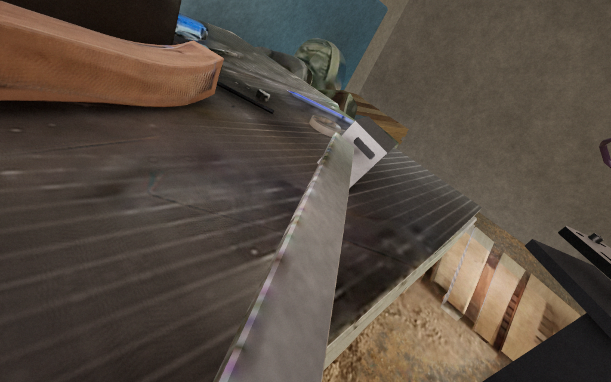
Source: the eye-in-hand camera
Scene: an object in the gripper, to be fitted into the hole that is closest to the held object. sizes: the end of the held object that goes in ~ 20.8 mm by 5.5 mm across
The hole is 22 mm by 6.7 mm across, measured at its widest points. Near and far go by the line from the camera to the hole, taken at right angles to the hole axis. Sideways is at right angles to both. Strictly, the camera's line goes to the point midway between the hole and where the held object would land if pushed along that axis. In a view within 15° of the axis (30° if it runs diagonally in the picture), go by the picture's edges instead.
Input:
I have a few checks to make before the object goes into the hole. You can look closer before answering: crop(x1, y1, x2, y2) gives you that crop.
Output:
crop(290, 60, 430, 200)
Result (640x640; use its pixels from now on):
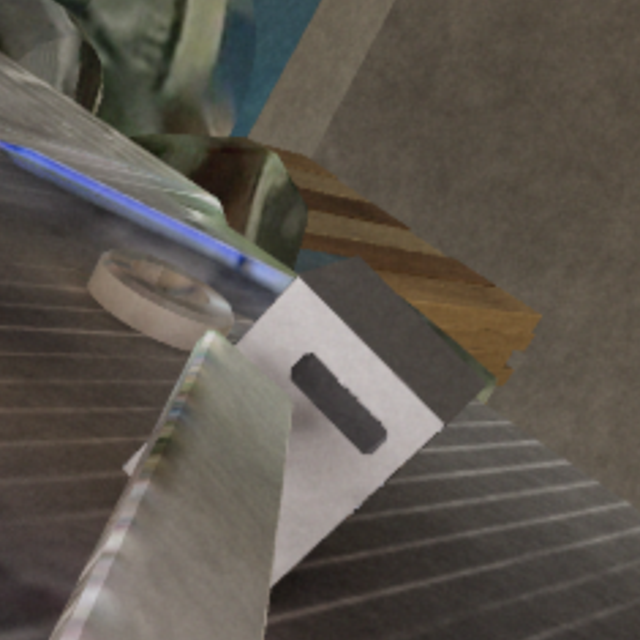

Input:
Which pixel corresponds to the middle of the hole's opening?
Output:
(338, 404)

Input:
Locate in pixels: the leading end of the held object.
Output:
(245, 373)

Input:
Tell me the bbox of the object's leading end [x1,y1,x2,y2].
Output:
[200, 331, 292, 417]

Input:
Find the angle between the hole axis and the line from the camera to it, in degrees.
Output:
17.2

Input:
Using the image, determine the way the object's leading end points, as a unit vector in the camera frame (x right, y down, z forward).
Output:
[0.18, -0.39, 0.90]

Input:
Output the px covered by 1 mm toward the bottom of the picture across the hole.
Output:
5.4

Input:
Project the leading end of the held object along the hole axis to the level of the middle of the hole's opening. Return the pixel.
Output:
(267, 363)

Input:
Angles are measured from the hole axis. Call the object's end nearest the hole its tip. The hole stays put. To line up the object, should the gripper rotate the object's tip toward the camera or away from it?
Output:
Rotate the tip 9.9° toward the camera.

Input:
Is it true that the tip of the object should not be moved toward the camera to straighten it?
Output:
No

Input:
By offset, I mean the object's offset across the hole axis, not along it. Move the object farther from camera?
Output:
No

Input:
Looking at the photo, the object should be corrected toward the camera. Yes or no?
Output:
Yes

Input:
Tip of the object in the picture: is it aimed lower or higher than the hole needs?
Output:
higher

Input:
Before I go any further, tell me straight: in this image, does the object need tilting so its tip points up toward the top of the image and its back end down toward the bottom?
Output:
No

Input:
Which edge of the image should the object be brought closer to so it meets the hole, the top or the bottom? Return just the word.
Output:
bottom

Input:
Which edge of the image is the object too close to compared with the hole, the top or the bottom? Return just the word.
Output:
top
